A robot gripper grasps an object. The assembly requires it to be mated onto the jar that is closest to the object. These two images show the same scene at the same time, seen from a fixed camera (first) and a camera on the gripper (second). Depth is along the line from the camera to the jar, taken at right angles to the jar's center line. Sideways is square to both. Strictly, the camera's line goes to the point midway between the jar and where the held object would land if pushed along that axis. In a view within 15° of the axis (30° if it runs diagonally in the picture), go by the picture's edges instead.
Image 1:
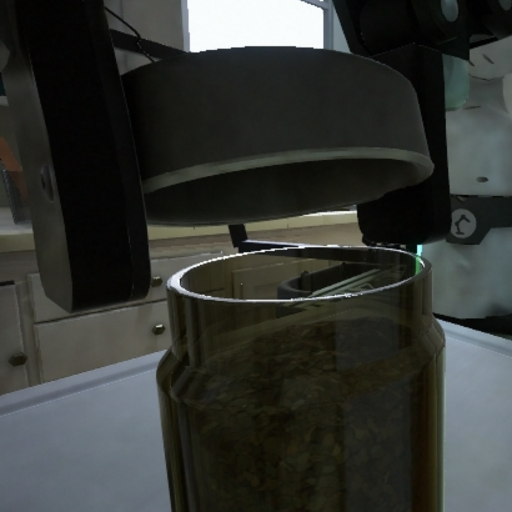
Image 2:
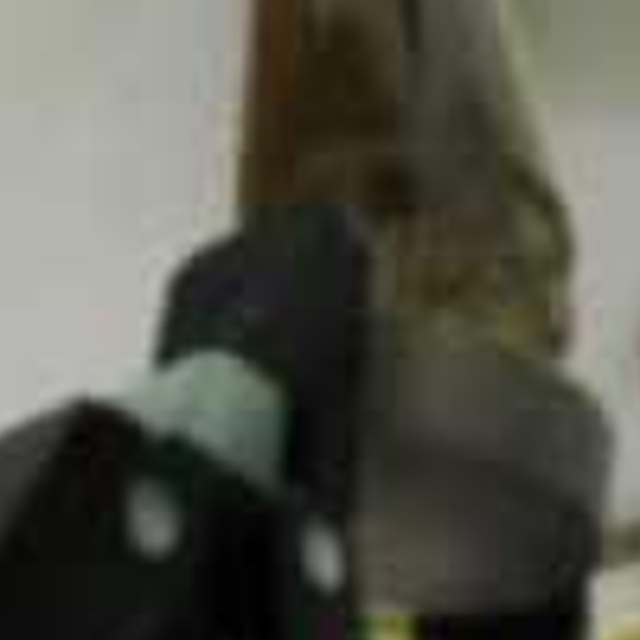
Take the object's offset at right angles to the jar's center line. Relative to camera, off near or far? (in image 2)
Far

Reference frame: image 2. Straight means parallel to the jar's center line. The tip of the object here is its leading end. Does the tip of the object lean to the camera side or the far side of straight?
It leans to the camera side, by 8°.

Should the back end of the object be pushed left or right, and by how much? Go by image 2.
Right, 14°

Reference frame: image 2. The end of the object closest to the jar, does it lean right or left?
It leans right.
